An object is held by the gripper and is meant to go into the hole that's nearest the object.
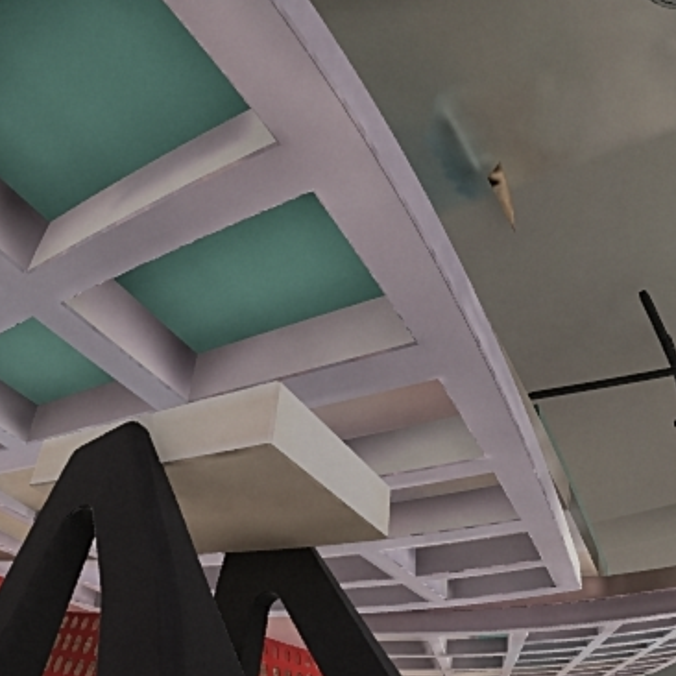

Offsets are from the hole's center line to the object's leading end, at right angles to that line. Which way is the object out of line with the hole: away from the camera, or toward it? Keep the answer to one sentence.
It is out of line away from the camera.
